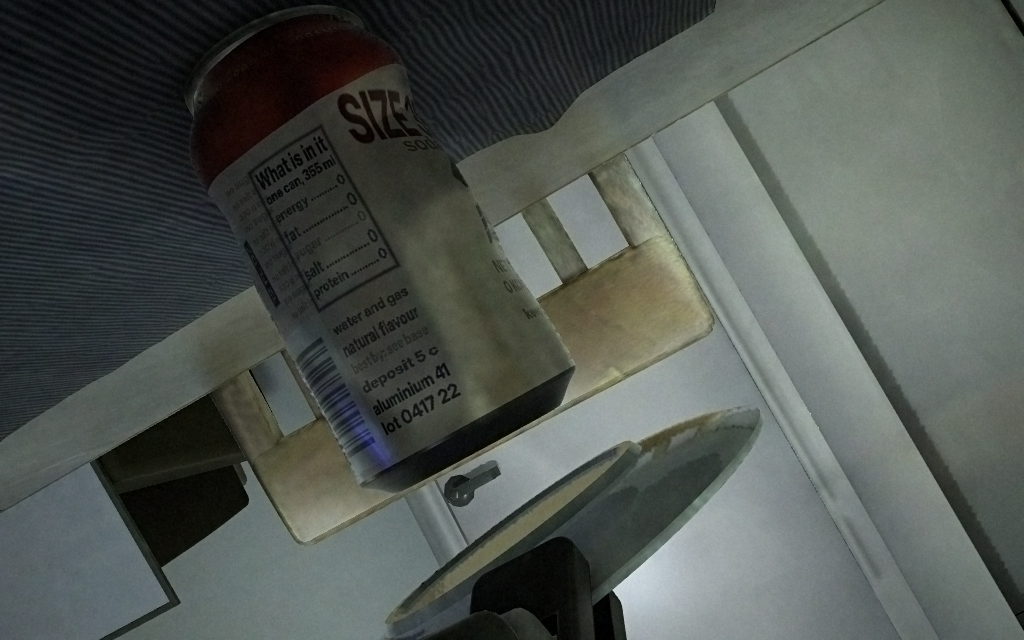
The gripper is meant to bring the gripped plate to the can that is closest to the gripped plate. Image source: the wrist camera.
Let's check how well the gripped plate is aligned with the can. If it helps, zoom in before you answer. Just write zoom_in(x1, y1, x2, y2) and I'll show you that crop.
zoom_in(220, 150, 710, 640)
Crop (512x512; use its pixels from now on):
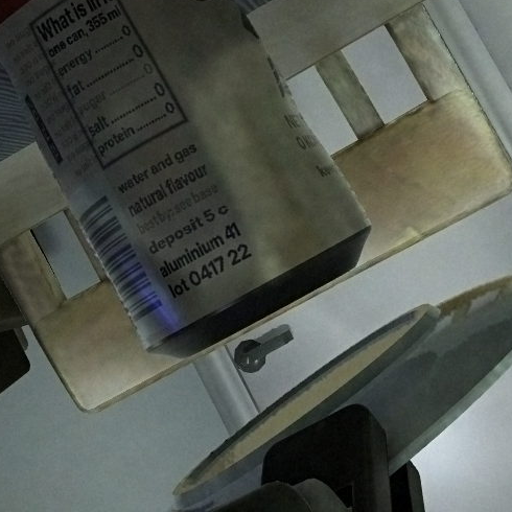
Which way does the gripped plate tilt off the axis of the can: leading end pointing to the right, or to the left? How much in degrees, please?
left, 7°
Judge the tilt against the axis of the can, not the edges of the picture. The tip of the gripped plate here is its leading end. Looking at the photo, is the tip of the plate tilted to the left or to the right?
To the left.
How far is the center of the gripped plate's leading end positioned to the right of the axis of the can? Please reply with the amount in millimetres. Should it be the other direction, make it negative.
-1.1
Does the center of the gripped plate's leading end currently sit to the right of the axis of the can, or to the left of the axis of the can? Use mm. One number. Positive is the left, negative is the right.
1.1
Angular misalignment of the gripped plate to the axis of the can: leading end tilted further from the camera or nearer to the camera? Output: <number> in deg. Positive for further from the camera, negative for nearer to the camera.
1
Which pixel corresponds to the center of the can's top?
(266, 314)
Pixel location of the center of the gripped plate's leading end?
(302, 394)
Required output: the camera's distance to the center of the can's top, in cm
22.8 cm
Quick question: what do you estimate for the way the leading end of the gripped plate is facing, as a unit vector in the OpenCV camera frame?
[-0.58, -0.81, 0.11]
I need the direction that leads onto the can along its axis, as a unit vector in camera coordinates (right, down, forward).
[-0.47, -0.88, 0.10]
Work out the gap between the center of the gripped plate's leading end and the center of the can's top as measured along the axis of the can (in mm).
21.7 mm
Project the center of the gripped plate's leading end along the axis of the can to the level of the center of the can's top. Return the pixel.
(262, 316)
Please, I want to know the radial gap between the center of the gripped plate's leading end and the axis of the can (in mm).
6.1 mm
